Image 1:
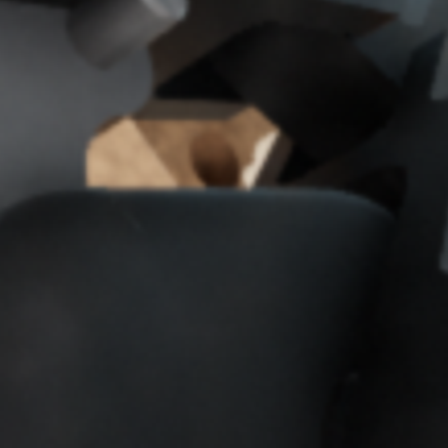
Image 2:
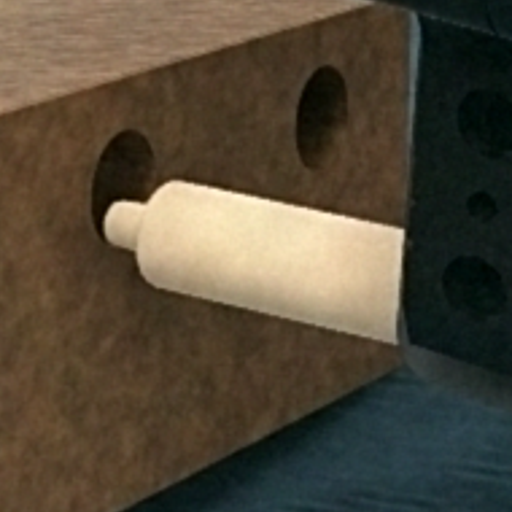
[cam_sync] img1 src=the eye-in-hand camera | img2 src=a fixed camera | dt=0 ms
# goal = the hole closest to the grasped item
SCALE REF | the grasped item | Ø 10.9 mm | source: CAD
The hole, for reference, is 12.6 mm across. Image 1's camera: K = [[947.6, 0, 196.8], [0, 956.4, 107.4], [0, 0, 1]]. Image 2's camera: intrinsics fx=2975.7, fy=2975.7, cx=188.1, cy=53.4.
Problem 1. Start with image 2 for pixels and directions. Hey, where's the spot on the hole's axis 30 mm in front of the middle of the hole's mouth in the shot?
(375,228)

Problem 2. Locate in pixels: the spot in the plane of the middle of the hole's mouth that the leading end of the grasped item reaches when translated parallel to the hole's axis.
(90,217)

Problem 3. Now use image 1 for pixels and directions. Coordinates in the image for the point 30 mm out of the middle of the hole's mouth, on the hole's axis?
(333,97)

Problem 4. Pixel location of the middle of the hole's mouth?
(215,162)

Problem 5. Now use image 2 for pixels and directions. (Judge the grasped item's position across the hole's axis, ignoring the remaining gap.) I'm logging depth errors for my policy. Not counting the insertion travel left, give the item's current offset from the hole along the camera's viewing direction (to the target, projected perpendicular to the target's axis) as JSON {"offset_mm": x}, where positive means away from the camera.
{"offset_mm": -5.5}

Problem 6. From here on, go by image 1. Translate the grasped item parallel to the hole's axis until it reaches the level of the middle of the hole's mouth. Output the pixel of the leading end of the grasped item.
(239,185)

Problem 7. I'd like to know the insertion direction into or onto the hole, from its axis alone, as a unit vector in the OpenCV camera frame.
[-0.65, 0.40, 0.65]

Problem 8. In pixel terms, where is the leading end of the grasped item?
(248,180)

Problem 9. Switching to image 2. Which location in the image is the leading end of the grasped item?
(112,221)

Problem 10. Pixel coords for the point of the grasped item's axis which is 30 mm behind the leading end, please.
(366,279)

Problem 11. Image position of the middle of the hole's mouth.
(124,188)

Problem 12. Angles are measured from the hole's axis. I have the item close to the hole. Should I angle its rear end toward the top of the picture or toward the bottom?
Top

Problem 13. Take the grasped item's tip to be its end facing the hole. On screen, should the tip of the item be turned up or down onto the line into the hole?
down

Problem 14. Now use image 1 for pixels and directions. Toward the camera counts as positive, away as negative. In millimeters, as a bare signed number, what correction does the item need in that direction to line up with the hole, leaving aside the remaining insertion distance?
3.0

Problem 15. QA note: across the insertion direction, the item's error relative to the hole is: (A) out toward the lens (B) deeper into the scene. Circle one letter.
B
